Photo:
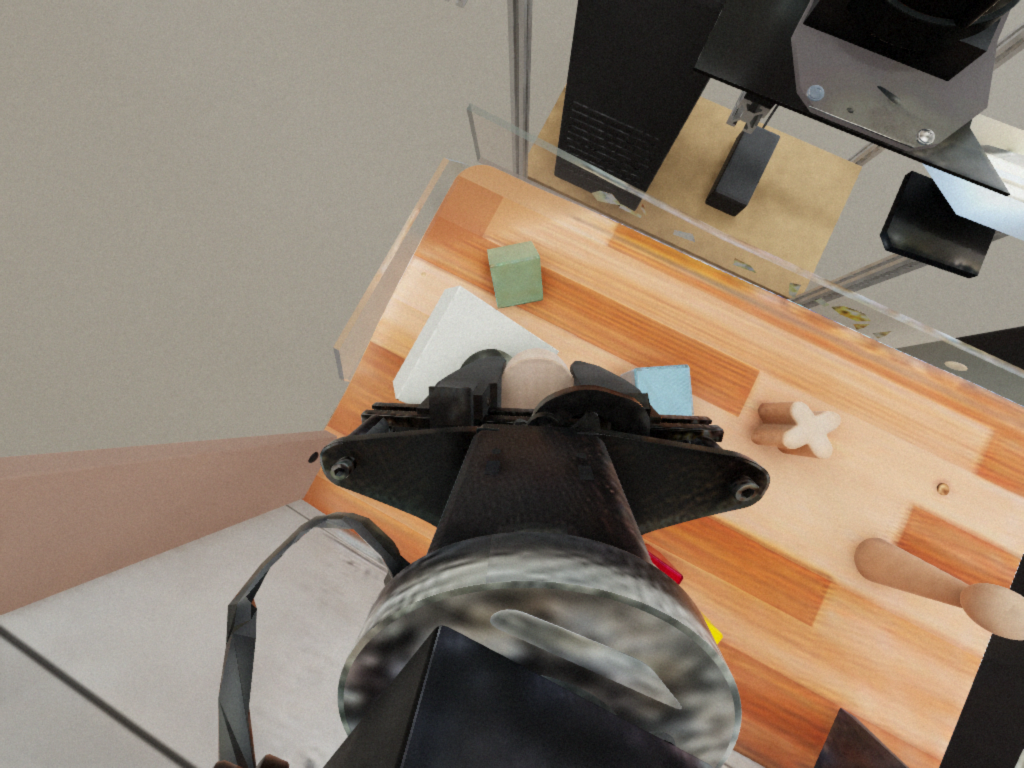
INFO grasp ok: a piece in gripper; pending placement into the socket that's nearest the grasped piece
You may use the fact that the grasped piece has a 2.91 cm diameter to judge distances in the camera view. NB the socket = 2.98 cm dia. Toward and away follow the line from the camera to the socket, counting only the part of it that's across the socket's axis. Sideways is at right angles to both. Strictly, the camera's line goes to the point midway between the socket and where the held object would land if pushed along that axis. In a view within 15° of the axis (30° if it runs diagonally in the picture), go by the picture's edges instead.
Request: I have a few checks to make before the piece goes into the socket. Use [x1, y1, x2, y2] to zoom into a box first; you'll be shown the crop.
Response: [410, 250, 630, 470]
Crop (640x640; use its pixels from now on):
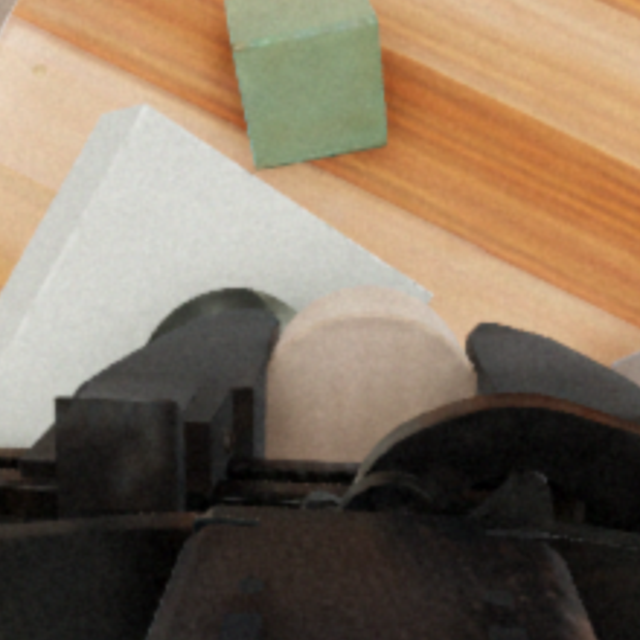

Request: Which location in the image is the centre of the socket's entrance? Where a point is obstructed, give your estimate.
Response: [232, 386]

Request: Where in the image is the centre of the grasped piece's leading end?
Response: [366, 383]

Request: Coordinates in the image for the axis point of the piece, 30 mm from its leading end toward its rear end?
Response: [368, 434]

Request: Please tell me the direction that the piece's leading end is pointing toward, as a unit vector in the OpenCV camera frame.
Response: [0.06, -0.21, 0.98]

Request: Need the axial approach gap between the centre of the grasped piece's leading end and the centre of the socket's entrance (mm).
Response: 9 mm

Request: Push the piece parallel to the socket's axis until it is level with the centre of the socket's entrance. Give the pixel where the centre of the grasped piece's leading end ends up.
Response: [341, 371]

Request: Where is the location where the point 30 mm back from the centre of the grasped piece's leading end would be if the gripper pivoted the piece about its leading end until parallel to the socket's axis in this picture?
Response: [472, 434]

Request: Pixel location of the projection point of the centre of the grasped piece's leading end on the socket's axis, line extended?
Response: [251, 400]

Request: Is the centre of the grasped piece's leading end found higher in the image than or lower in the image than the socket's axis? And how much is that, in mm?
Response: higher, 10 mm

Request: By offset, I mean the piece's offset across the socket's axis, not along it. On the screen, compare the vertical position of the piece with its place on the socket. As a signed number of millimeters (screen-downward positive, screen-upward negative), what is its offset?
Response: -10 mm

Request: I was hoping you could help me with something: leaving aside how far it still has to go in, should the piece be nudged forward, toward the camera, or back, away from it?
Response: forward

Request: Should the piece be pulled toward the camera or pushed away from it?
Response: pulled

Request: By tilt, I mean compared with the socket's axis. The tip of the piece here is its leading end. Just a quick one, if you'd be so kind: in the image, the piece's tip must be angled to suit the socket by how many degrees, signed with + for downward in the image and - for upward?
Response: +12°

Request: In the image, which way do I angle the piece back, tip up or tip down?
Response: Tip down

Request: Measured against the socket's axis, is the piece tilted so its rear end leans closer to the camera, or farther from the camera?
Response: closer

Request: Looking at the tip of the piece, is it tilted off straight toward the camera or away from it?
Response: Away
